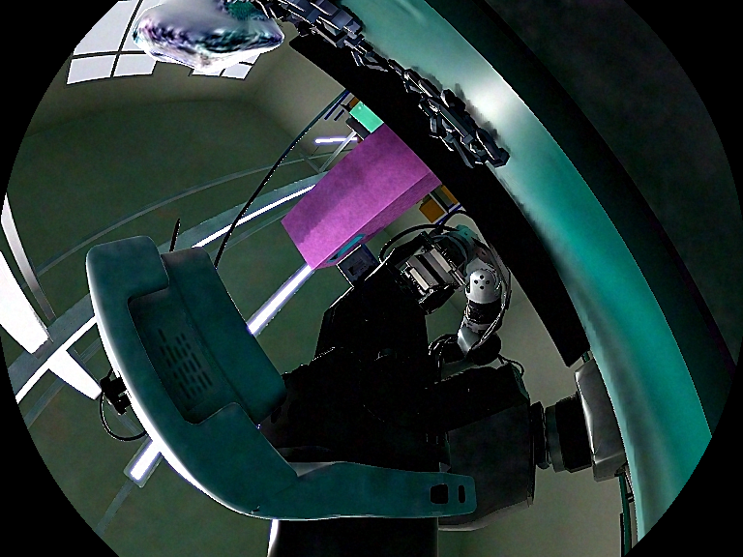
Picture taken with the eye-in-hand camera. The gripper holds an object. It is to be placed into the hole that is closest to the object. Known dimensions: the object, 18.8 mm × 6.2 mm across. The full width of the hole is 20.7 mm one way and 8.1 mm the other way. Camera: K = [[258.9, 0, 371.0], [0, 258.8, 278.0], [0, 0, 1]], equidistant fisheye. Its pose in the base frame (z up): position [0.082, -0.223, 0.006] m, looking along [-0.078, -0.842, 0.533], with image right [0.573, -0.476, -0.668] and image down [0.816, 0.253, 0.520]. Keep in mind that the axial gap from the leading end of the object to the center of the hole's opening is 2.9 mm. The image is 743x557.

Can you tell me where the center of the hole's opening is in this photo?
(345, 248)

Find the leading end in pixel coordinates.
(350, 253)

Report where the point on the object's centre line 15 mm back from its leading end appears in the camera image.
(366, 275)

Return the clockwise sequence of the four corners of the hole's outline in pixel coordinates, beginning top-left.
(328, 260), (356, 236), (362, 236), (336, 259)

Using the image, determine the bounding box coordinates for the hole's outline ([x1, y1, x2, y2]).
[328, 236, 362, 260]

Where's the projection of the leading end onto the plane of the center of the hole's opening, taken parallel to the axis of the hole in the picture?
(347, 249)

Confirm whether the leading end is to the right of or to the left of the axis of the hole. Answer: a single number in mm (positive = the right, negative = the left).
0.2

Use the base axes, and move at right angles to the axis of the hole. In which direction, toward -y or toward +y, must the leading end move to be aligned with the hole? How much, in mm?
+y, 3.6 mm

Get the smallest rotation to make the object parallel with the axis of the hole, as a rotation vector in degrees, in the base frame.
[0, 2, 7]

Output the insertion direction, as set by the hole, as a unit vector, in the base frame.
[-1.00, 0.00, 0.00]

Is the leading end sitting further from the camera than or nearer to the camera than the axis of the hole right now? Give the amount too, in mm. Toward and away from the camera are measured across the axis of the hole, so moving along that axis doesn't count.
Hard to tell from this view: somewhere between 3.0 mm nearer and 8.0 mm further. A closer look or another angle would help.

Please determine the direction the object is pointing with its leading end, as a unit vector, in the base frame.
[-0.99, 0.12, -0.03]

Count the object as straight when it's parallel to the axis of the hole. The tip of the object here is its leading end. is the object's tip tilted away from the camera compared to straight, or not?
no

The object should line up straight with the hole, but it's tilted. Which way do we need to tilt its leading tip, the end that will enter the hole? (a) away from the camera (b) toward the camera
a
